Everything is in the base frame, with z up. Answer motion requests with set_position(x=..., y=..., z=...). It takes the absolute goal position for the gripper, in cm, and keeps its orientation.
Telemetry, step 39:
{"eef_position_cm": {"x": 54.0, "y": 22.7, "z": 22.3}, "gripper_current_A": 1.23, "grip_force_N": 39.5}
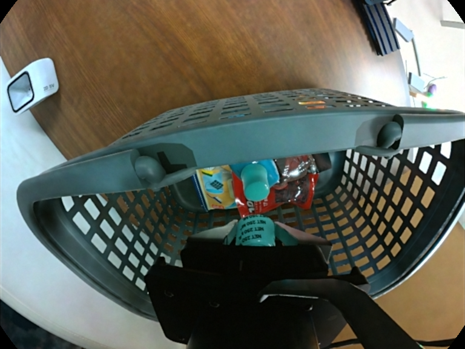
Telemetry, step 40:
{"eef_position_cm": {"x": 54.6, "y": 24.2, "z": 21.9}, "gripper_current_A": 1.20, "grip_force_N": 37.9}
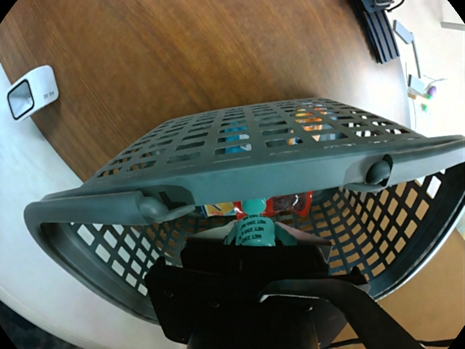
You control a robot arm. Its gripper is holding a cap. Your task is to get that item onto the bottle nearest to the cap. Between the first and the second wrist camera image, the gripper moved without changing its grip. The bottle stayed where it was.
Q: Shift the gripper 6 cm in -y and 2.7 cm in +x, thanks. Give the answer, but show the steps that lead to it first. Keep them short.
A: Now at {"x": 54.6, "y": 24.2, "z": 21.9}
Move by {"x": 2.7, "y": -6.0, "z": 0.0}
x: 54.6 + 2.7 = 57.3
y: 24.2 - 6.0 = 18.2
z: 21.9 + 0.0 = 21.9
Answer: set_position(x=57.3, y=18.2, z=21.9)

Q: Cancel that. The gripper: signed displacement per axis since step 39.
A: {"x": 0.6, "y": 1.5, "z": -0.4}
